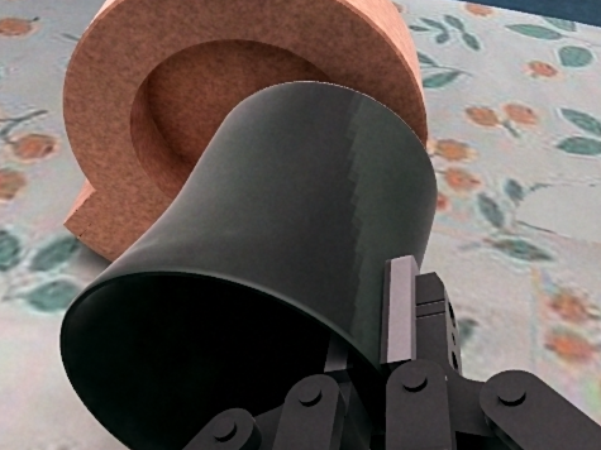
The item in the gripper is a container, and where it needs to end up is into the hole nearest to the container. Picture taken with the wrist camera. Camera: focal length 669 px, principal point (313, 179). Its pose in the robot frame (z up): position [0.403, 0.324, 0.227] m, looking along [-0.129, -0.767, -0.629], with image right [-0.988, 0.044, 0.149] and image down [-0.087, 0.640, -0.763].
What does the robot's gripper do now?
Swing the container's back end 12° right, pivoting on its leading end. Move the container 30 mm left and 2 mm to the near side. Then guide it straight in.

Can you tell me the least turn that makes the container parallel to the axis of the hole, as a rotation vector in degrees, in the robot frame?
[-1, 0, 12]

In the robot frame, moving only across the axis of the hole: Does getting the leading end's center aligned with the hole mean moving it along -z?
No

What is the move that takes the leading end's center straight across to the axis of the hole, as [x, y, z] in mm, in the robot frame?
[29.9, -3.0, 1.6]

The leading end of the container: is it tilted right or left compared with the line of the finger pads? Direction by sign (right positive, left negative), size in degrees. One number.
+8
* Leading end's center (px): (322, 182)
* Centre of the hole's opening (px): (244, 143)
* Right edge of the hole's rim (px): (357, 160)
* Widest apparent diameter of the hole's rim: 232 px
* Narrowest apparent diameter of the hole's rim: 184 px
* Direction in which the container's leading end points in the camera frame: [0.26, -0.57, 0.78]
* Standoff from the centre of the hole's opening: 14 mm
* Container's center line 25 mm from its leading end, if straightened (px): (318, 230)
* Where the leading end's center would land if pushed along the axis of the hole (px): (323, 159)
